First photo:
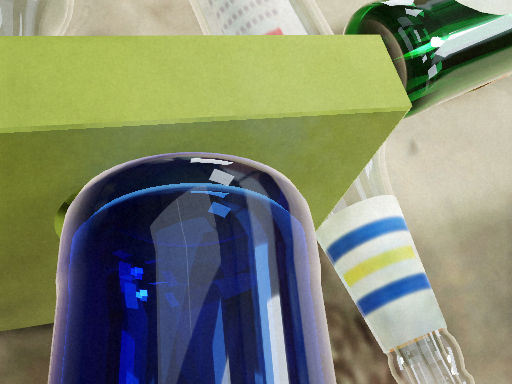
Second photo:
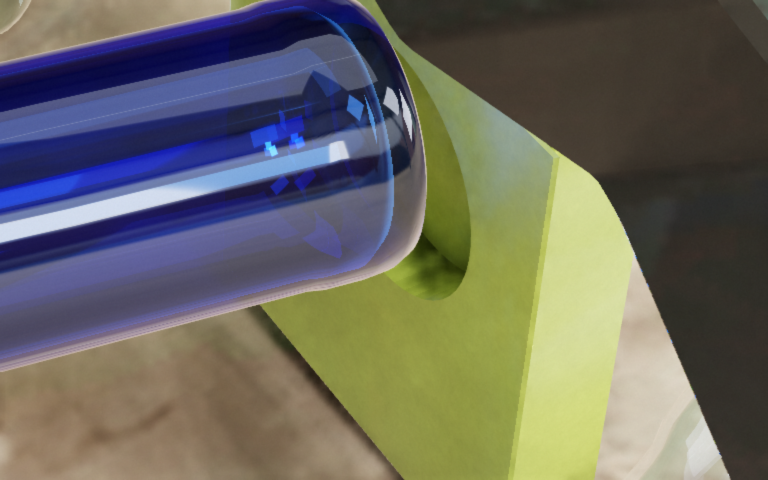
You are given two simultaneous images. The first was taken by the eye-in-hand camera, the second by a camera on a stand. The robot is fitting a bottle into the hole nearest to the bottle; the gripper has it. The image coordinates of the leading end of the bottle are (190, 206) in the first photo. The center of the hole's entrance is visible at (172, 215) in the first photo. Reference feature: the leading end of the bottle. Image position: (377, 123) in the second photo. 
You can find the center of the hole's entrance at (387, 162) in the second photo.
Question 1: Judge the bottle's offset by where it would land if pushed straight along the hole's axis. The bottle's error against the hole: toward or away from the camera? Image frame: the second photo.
Toward
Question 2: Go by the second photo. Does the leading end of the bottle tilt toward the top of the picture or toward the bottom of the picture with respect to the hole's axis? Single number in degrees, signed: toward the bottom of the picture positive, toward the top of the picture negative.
7
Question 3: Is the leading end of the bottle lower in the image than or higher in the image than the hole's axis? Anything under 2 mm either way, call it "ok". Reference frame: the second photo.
Higher
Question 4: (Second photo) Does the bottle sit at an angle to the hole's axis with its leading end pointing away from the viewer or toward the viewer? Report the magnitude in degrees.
6° toward
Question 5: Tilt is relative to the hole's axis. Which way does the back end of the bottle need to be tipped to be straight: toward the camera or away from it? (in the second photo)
The back end needs to be tipped toward the camera.
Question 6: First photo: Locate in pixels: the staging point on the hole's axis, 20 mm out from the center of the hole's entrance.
(184, 280)
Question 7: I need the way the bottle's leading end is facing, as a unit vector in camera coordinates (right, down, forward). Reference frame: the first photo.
[-0.09, -0.87, 0.48]
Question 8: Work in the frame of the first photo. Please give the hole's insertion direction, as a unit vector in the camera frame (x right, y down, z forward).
[-0.23, -0.87, 0.44]
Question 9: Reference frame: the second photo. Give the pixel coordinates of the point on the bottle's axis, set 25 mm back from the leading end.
(270, 150)
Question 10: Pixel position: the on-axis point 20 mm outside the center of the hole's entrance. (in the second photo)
(311, 193)
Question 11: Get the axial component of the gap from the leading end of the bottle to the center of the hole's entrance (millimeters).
5.5
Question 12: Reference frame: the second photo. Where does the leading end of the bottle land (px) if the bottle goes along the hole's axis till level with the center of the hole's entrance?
(398, 115)
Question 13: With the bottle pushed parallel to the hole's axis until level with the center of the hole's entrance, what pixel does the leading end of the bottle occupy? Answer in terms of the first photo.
(187, 188)
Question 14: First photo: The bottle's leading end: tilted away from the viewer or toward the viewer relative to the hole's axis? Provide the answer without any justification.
Away
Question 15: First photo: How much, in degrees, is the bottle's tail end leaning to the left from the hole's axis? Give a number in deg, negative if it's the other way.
8
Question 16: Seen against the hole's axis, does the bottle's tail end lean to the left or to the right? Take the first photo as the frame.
Left
